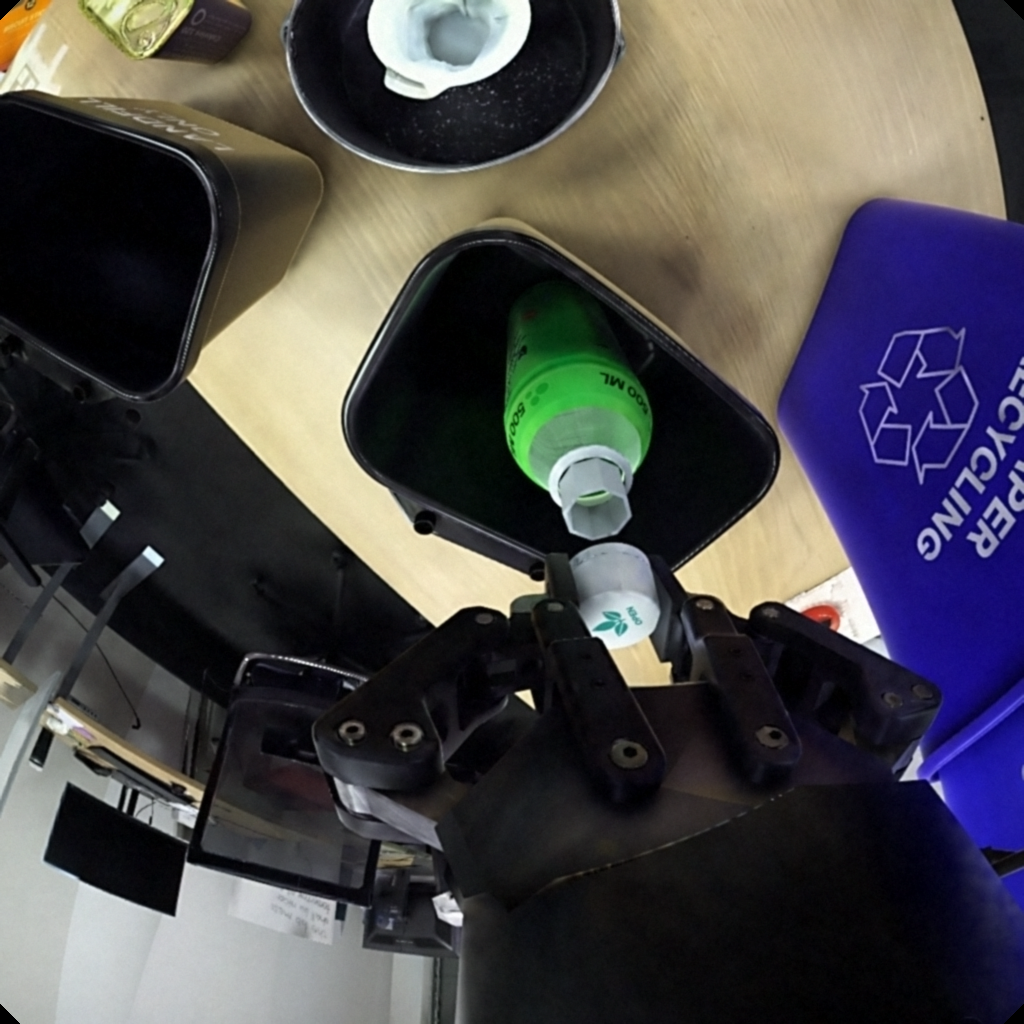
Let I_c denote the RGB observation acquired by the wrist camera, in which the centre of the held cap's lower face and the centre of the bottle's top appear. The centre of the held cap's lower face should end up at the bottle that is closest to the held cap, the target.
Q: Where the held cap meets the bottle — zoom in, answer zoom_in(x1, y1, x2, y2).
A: zoom_in(490, 430, 700, 640)
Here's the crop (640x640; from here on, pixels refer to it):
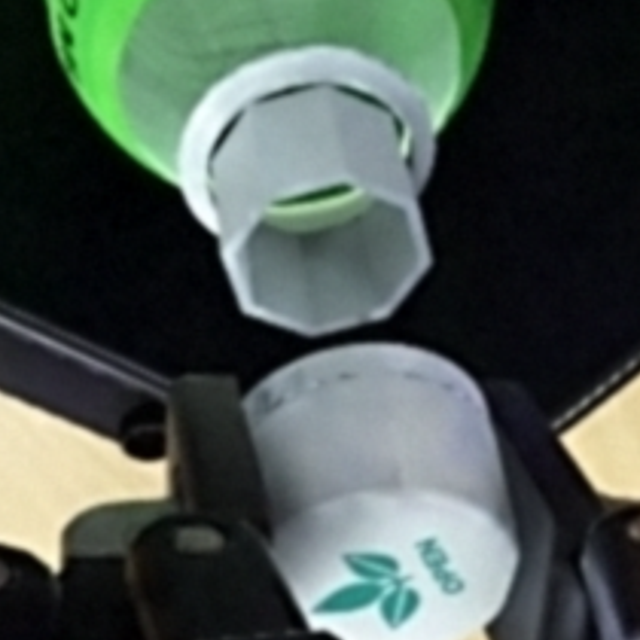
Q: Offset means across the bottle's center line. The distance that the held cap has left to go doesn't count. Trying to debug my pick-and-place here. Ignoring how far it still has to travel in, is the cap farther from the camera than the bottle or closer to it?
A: Farther
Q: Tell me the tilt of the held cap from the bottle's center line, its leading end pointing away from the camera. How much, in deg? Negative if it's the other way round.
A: 1
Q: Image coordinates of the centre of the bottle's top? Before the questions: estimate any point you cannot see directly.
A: [328, 258]
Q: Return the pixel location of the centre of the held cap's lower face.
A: [355, 440]
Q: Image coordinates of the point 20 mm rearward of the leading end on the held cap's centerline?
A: [379, 583]
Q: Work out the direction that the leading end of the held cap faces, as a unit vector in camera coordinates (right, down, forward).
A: [0.01, -0.63, 0.77]
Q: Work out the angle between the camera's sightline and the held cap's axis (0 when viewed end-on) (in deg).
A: 47 degrees
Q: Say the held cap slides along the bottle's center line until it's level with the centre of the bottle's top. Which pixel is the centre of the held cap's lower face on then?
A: [334, 327]
